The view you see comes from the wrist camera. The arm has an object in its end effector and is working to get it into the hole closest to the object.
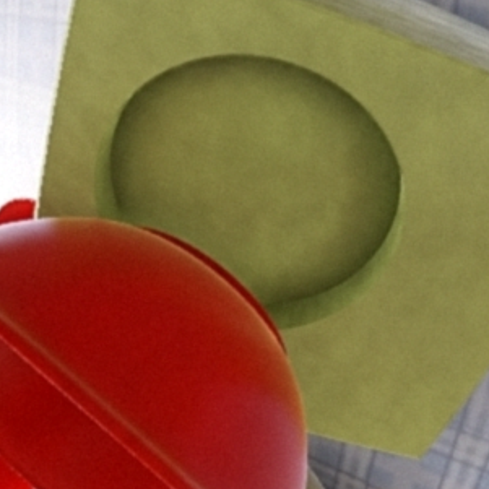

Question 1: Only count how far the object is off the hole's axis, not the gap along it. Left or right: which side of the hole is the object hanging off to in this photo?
left

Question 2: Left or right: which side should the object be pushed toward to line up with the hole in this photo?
right

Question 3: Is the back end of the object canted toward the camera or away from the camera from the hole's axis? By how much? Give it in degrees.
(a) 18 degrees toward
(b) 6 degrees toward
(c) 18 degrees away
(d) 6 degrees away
c

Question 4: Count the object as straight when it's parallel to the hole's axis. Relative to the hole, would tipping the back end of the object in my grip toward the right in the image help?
Yes

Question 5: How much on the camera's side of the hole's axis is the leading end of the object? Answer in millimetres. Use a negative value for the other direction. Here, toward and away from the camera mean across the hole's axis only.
-21

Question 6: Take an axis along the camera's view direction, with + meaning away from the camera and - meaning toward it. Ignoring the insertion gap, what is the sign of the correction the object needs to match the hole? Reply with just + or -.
-

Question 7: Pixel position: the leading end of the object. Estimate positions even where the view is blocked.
(188, 318)

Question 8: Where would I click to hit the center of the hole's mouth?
(244, 209)

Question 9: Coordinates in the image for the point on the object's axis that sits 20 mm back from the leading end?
(136, 377)

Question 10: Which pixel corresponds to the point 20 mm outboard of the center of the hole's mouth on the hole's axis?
(231, 253)

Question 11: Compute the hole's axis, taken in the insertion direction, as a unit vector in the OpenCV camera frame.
[0.11, -0.40, 0.91]

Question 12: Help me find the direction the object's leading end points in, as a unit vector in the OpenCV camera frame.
[0.51, -0.50, 0.70]

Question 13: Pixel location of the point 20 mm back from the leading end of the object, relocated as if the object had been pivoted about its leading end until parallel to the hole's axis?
(168, 377)

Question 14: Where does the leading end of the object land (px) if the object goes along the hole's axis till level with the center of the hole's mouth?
(206, 266)
